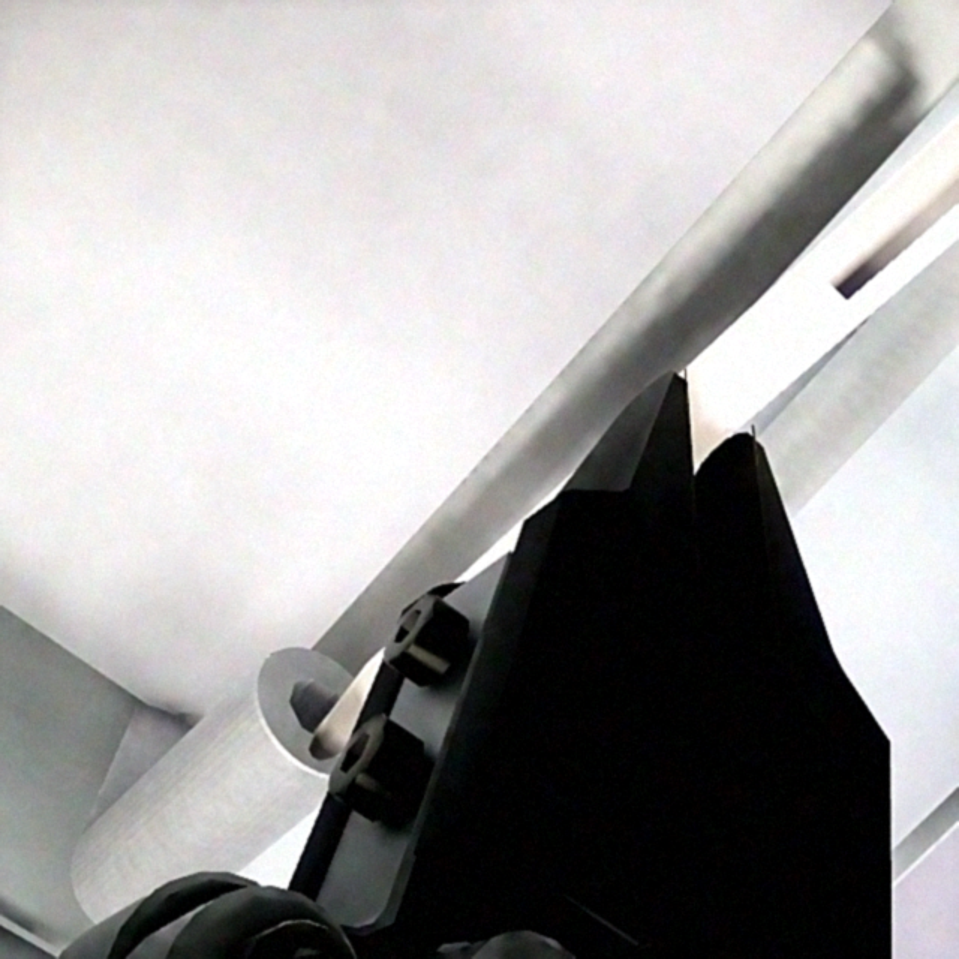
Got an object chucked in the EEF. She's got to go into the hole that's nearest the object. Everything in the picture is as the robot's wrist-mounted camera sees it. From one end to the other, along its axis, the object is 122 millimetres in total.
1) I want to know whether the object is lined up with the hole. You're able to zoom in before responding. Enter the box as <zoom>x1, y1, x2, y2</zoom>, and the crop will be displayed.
<zoom>130, 640, 430, 940</zoom>
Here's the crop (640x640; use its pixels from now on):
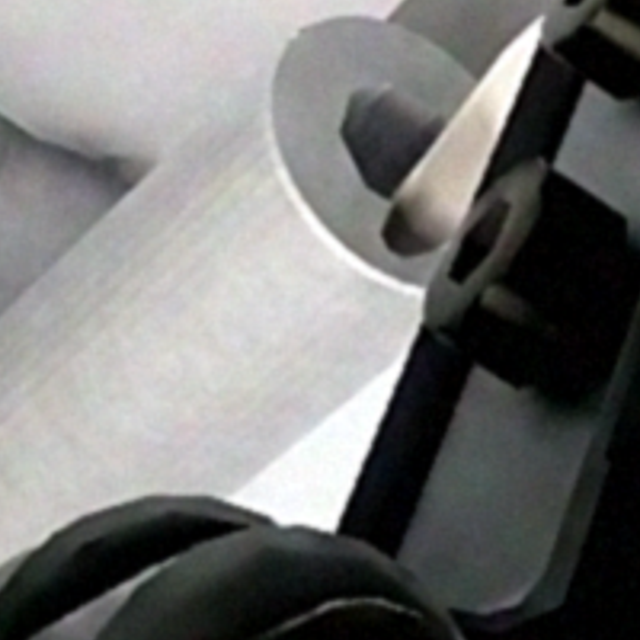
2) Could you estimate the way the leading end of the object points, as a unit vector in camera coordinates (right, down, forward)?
[-0.64, 0.63, 0.44]
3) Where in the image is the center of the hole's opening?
[404, 148]
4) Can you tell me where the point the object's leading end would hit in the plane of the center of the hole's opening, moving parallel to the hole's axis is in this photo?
[385, 250]
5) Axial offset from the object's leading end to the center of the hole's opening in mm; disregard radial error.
1.4 mm
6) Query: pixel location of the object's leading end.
[400, 238]
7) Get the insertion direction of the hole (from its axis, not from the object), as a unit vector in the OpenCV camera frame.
[-0.65, 0.62, 0.44]
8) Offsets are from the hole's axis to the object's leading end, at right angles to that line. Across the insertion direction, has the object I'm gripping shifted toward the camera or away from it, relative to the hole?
It has shifted toward the camera.
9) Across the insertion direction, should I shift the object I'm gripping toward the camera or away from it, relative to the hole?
I should shift it away from the camera.
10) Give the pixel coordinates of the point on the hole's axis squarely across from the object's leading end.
[417, 136]
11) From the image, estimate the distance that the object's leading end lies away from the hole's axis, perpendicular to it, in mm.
8.0 mm
